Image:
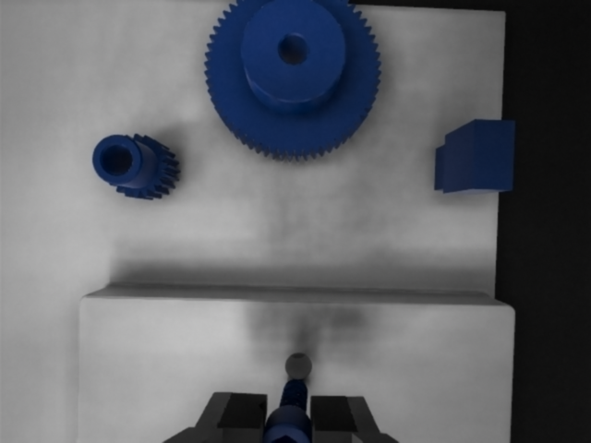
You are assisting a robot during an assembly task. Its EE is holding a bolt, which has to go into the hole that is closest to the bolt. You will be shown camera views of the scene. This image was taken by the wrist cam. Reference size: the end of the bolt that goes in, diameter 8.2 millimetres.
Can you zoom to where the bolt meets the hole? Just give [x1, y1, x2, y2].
[220, 283, 380, 443]
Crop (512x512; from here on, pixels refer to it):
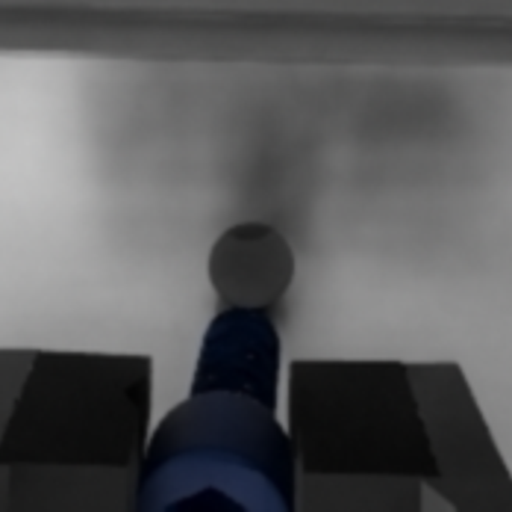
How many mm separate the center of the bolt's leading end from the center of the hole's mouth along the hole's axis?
1.4 mm
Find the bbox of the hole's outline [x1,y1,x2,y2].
[209, 223, 293, 307]
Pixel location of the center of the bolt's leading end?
(241, 345)
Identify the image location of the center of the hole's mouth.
(251, 265)
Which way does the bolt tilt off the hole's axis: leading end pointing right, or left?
Right
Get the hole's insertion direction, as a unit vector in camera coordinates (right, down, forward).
[-0.02, -0.01, 1.00]
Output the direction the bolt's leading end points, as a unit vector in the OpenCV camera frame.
[0.08, 0.09, 0.99]
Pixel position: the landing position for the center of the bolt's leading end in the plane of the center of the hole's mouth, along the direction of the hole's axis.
(241, 337)
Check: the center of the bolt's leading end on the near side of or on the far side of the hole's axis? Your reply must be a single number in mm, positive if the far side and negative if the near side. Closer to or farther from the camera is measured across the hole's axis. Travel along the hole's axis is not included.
7.6
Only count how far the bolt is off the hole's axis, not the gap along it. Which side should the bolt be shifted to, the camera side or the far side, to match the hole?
The camera side, 7.6 mm.
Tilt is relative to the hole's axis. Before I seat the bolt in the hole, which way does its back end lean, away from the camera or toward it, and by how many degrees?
Toward the camera, by 6 degrees.
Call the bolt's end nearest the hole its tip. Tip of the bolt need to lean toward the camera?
Yes
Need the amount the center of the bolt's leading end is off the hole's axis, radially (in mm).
7.8
